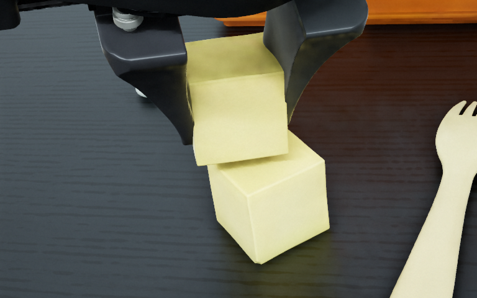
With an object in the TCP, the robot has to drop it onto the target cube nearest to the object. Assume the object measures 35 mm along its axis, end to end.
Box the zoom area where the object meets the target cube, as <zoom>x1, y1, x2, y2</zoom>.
<zoom>110, 0, 400, 290</zoom>
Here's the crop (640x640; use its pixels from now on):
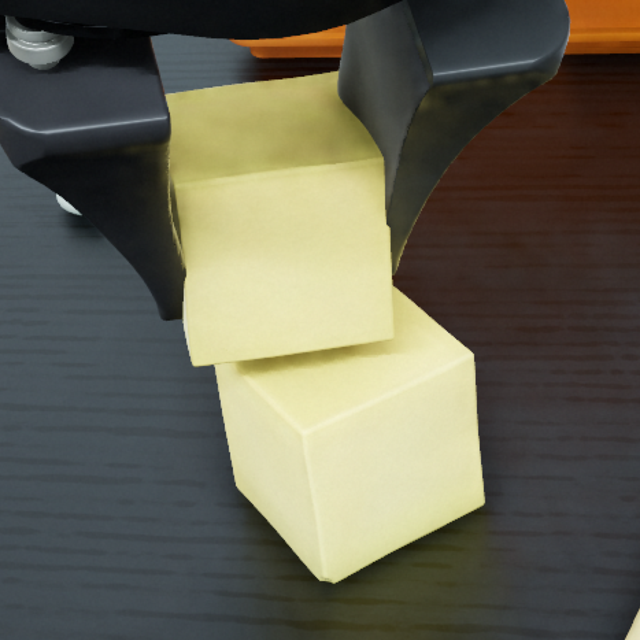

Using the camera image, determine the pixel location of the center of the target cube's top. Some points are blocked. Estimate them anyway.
[337, 343]

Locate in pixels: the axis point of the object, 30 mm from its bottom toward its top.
[268, 148]

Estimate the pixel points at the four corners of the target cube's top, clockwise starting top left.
[205, 335], [370, 261], [476, 351], [301, 435]

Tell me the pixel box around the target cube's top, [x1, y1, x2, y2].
[205, 261, 476, 435]

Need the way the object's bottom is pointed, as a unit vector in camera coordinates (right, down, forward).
[0.06, 0.82, 0.57]

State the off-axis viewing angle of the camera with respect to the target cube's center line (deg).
53 degrees

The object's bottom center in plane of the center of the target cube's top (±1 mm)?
no

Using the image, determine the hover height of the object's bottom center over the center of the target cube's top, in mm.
7 mm

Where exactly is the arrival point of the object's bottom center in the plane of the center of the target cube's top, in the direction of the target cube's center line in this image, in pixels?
[284, 332]

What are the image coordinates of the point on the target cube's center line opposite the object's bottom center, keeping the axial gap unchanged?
[333, 312]

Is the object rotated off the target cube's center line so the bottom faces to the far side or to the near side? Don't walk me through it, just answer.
near side

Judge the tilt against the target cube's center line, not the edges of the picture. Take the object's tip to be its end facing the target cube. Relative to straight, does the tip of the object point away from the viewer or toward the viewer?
toward

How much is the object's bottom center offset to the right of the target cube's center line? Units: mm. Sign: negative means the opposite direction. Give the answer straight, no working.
-9

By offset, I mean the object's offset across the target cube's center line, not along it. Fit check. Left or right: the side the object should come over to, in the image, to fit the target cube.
Right

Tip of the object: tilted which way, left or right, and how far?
5° to the left

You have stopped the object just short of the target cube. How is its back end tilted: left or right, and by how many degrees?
Right, 5°

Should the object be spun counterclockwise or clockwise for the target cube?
Counterclockwise

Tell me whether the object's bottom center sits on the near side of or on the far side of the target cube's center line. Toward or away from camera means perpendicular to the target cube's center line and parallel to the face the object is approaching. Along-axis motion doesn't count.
far side

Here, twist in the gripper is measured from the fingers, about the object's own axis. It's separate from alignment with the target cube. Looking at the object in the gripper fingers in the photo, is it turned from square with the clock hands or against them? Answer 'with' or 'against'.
with

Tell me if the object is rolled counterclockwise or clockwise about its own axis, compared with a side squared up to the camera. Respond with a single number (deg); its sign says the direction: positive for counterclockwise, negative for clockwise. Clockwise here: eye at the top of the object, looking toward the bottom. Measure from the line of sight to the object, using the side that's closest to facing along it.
7
